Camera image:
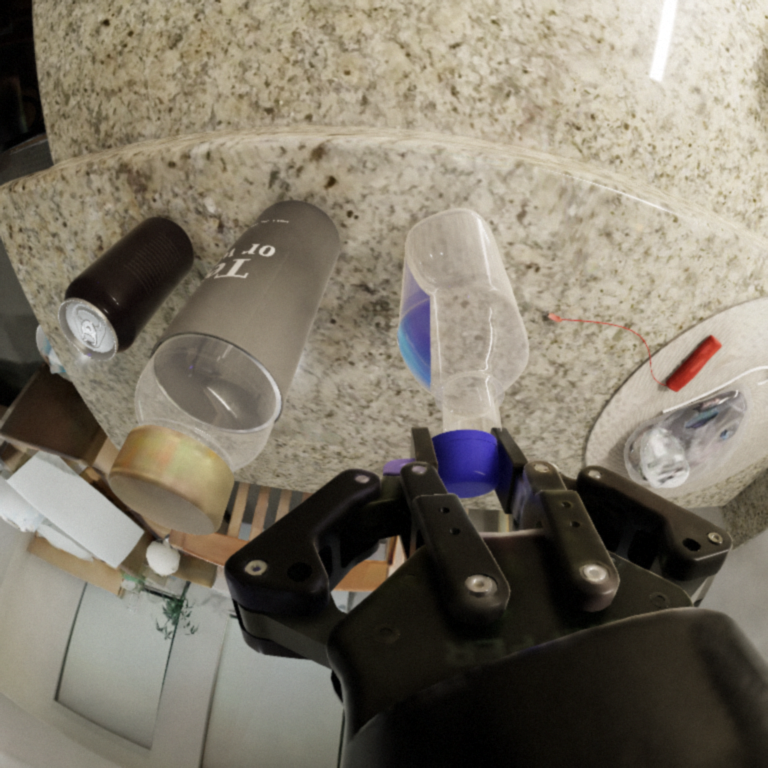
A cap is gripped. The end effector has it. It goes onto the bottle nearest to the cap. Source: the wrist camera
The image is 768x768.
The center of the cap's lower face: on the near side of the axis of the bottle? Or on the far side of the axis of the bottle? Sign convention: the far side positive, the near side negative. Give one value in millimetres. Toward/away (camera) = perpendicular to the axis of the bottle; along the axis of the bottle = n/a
0

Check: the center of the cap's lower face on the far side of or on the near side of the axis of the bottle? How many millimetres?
0 mm

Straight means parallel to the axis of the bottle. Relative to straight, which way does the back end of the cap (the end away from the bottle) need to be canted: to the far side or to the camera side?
Camera side

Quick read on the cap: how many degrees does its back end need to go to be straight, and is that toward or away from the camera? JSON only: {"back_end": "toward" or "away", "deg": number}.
{"back_end": "toward", "deg": 12}

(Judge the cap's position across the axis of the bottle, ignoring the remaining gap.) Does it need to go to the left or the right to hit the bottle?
right
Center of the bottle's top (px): (472, 433)
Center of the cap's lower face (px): (461, 444)
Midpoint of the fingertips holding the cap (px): (456, 448)
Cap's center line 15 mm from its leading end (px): (463, 478)
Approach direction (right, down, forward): [0.08, -0.71, 0.70]
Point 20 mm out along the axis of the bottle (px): (475, 473)
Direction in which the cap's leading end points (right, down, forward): [0.03, -0.84, 0.54]
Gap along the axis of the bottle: 5 mm
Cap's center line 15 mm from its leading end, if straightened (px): (462, 475)
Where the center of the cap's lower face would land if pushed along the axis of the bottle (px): (460, 434)
